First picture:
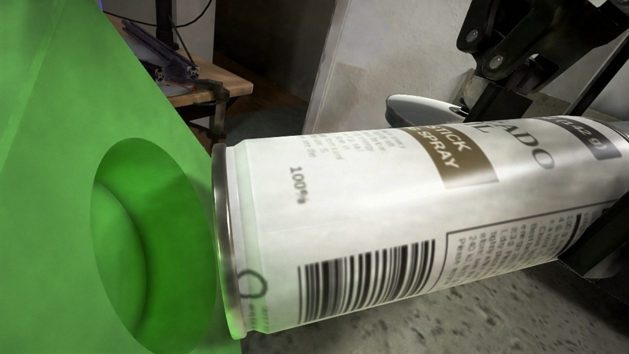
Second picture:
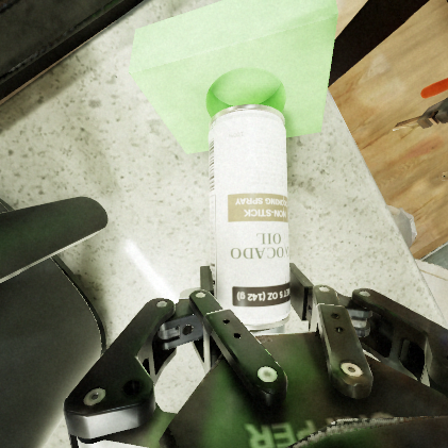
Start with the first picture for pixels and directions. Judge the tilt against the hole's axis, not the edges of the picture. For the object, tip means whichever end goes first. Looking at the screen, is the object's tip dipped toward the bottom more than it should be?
No
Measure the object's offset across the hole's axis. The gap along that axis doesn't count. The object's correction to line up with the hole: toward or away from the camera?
Toward
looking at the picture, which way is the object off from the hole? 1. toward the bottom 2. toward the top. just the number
1
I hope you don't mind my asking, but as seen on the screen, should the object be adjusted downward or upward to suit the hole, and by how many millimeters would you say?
Upward, 3 mm
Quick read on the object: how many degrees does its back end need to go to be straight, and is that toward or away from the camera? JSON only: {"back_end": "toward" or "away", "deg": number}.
{"back_end": "toward", "deg": 12}
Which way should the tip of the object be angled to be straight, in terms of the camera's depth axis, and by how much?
Away from the camera, 12°
